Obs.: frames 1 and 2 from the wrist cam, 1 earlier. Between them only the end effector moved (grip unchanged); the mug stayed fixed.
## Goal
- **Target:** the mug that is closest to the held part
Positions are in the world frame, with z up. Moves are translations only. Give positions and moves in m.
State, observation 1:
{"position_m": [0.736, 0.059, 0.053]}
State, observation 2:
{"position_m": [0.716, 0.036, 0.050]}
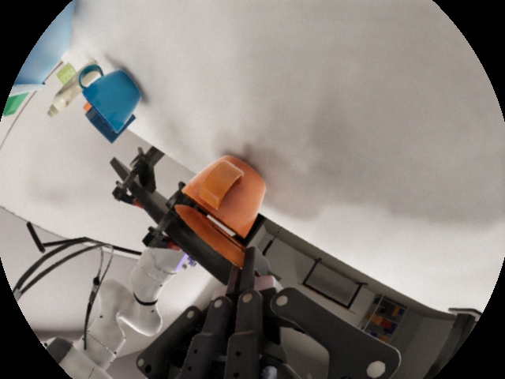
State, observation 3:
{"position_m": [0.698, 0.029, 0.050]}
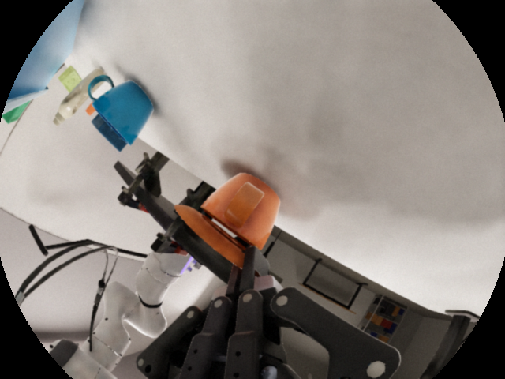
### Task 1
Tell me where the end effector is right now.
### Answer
[0.698, 0.029, 0.050]
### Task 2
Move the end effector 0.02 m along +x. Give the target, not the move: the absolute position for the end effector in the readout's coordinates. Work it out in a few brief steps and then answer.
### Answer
Now at [0.698, 0.029, 0.050]
Move by [0.020, 0.000, 0.000]
x: 0.698 + 0.020 = 0.718
y: 0.029 + 0.000 = 0.029
z: 0.050 + 0.000 = 0.050
Answer: [0.718, 0.029, 0.050]
